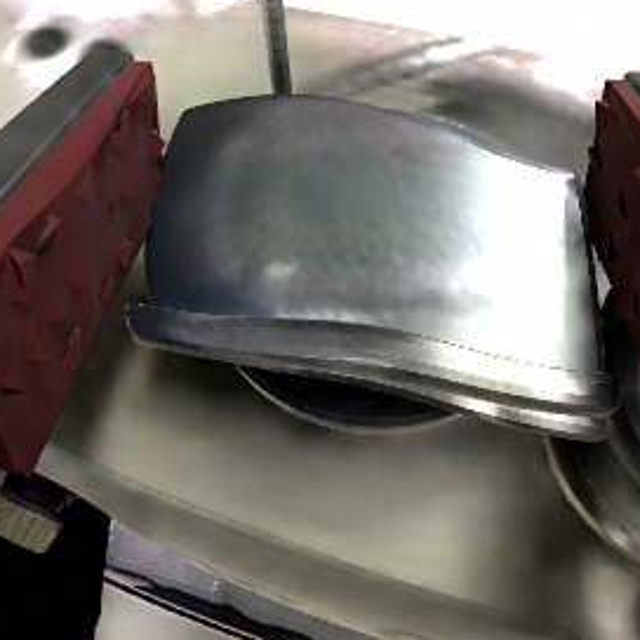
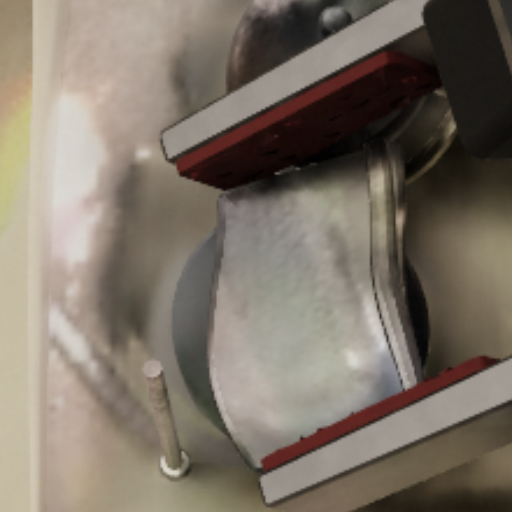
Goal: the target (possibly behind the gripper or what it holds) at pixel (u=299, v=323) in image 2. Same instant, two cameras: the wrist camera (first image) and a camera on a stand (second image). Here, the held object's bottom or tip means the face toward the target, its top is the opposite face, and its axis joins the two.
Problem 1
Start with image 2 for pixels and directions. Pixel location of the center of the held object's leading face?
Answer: (310, 311)
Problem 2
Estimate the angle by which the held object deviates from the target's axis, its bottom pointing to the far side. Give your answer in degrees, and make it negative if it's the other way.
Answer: 0
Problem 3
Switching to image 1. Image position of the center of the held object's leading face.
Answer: (379, 247)
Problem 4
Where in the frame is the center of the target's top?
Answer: (381, 249)
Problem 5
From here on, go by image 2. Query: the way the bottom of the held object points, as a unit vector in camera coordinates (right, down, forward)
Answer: [0.06, 0.32, 0.95]
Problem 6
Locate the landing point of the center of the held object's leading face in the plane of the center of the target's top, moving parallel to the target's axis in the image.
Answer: (311, 321)
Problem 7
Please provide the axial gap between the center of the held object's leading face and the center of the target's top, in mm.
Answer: 4.8 mm
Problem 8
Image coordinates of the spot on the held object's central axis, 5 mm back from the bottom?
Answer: (309, 301)
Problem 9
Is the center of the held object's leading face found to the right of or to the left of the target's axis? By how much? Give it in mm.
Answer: Right, 1.8 mm
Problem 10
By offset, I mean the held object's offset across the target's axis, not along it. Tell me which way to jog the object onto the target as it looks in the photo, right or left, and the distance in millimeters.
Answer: Left, 1.8 millimeters
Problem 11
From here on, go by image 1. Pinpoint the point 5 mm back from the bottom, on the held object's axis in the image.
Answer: (381, 227)
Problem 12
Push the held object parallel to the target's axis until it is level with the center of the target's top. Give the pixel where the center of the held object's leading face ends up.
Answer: (378, 264)
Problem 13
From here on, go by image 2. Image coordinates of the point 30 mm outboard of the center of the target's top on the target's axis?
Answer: (291, 258)
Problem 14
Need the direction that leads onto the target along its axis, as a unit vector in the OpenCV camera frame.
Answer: [0.07, 0.31, 0.95]
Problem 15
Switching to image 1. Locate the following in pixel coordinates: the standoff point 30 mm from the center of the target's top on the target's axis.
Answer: (392, 89)
